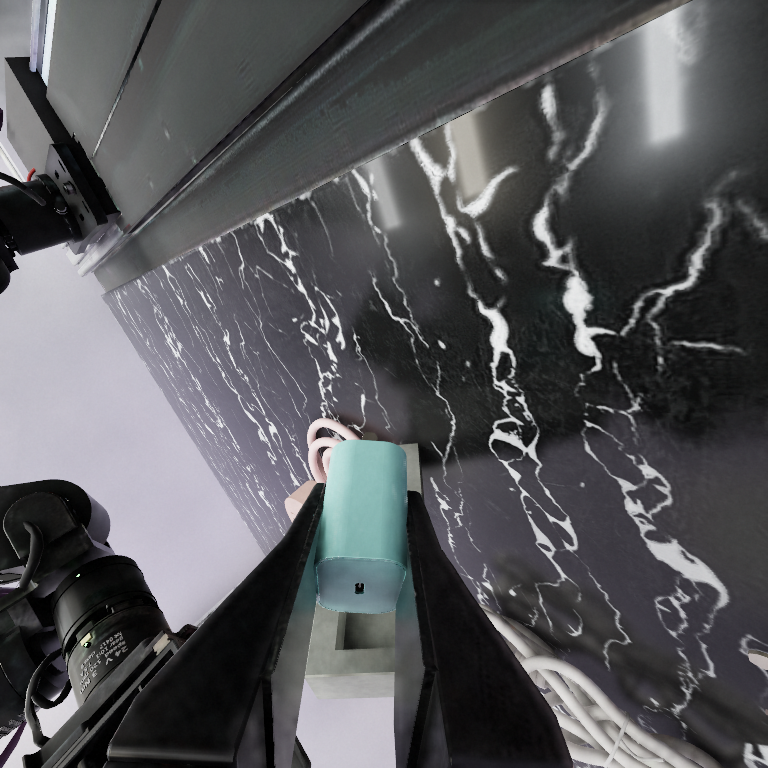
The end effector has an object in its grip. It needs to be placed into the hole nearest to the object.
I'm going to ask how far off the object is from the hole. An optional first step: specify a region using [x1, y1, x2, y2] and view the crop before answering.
[230, 420, 520, 710]
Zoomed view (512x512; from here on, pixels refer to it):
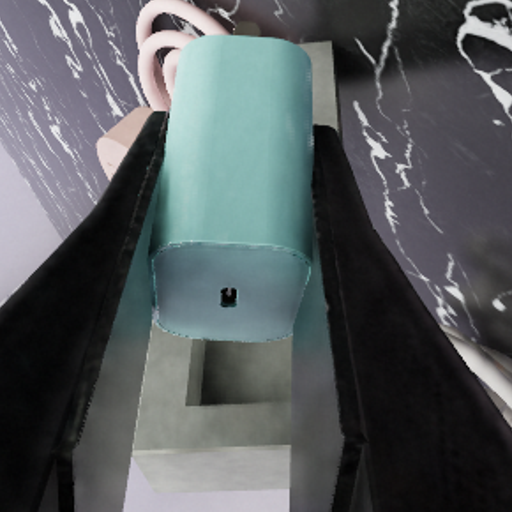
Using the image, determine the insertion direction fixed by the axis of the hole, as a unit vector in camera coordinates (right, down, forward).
[0.14, 0.82, 0.56]
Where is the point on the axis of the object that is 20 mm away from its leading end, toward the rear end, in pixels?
(236, 189)
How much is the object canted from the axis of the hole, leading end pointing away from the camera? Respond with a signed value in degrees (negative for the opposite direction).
11
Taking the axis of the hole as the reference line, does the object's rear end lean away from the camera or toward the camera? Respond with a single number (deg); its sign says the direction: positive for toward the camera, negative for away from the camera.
11
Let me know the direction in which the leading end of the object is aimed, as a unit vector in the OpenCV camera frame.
[-0.08, 0.74, 0.67]
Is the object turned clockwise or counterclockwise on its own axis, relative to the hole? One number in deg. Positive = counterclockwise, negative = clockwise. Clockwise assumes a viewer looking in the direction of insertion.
-1
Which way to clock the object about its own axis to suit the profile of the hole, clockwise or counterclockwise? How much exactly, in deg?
1° counterclockwise
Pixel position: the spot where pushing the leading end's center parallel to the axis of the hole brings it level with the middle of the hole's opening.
(253, 305)
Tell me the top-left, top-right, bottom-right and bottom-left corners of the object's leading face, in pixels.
(197, 147), (279, 152), (275, 343), (174, 338)
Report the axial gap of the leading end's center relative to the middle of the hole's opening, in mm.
29
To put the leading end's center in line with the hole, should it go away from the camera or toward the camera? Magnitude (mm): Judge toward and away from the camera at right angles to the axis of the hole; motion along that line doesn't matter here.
0 mm
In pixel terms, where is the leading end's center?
(232, 235)
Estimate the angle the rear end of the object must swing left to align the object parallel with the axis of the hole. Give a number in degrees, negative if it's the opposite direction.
9
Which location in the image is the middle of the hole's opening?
(253, 305)
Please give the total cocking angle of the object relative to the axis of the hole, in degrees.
15
